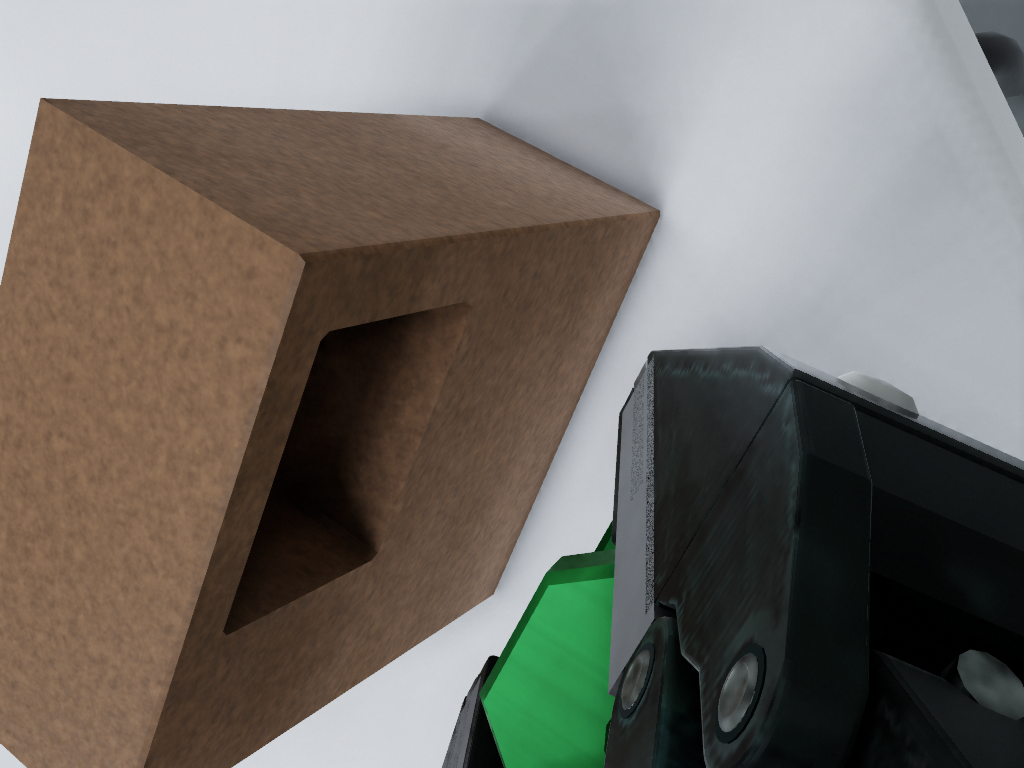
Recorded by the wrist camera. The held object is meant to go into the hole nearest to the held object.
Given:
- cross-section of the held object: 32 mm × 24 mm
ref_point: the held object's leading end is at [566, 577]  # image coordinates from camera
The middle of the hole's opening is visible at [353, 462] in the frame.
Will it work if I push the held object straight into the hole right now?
Not yet. Tilt the held object's tail end 7° toward the viewer, pivoting on its leading end. Turn it 4° clockwise, as seen from its tail end. Shift the held object 2.1 mm toward the bottom of the picture and 1.7 mm away from the viewer. Then slide it straight in.

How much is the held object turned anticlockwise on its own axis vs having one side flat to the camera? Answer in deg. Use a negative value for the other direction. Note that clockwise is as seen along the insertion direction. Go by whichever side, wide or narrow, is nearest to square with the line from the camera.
34

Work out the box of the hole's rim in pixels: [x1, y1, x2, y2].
[220, 299, 475, 638]

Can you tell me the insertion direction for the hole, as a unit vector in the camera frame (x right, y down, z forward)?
[-0.80, -0.48, 0.35]

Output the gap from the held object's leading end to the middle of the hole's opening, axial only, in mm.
24.5

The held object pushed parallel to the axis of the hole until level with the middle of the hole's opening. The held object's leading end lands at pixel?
[359, 440]
